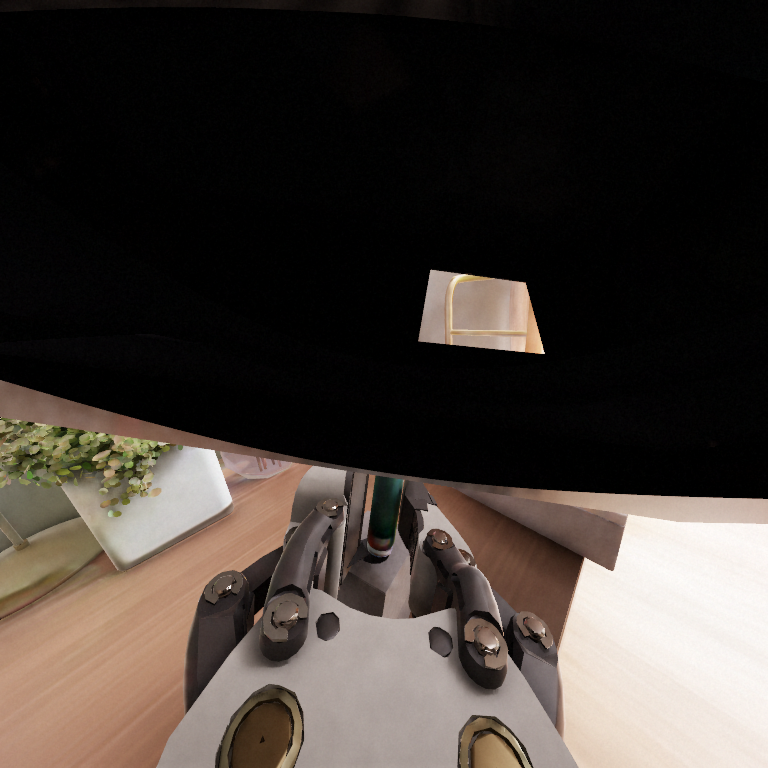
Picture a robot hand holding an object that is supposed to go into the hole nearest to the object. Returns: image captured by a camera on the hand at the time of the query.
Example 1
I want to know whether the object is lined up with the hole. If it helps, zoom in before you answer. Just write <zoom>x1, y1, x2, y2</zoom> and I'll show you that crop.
<zoom>300, 450, 450, 600</zoom>
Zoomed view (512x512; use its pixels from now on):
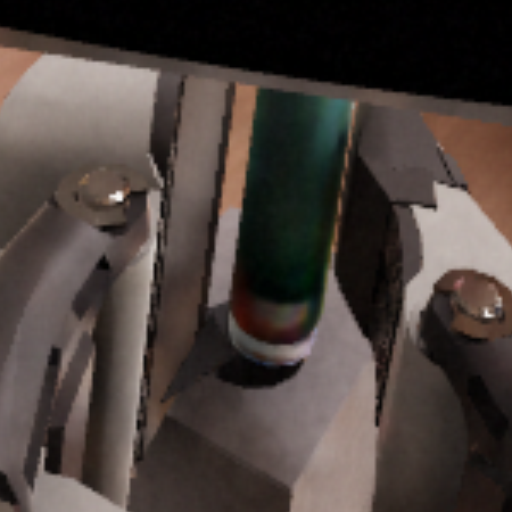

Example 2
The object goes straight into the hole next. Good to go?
Not yet. Move the object 3.5 mm left and 2.1 mm away from the camera. Then guide it straight in.
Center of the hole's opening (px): [249, 341]
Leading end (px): [271, 332]
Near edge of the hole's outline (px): [241, 387]
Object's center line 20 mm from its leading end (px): [287, 219]
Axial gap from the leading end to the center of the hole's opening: 4.0 mm
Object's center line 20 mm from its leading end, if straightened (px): [288, 219]
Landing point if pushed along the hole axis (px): [268, 354]
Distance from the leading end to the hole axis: 4.1 mm
